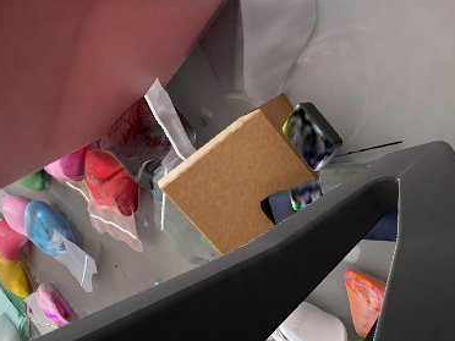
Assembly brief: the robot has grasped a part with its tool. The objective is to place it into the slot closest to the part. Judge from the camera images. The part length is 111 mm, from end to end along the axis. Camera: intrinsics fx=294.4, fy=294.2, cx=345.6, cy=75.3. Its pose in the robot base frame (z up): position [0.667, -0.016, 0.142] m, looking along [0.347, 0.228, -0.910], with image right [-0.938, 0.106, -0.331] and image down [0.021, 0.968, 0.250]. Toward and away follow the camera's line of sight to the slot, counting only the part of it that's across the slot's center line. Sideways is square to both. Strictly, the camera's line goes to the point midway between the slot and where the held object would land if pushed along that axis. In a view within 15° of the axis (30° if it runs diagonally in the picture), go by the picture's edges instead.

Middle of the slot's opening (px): [278, 213]
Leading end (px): [278, 211]
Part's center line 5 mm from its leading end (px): [286, 211]
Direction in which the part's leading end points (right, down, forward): [-0.66, 0.31, 0.68]
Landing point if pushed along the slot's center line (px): [277, 211]

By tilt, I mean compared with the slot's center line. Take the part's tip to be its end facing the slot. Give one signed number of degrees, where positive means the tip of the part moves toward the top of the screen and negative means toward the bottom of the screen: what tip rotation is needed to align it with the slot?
10

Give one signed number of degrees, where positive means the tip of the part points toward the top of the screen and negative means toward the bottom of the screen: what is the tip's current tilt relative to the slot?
-10

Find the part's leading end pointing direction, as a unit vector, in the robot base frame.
[0.86, 0.39, -0.32]

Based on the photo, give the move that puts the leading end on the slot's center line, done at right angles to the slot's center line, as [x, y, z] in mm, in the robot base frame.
[-0.2, 0.7, 0.1]

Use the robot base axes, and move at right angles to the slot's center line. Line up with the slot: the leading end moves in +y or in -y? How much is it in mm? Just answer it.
+y, 0.7 mm

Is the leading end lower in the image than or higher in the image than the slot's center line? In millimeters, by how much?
Higher, 0.5 mm

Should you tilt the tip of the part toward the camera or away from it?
away

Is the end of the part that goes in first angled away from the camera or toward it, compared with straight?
toward
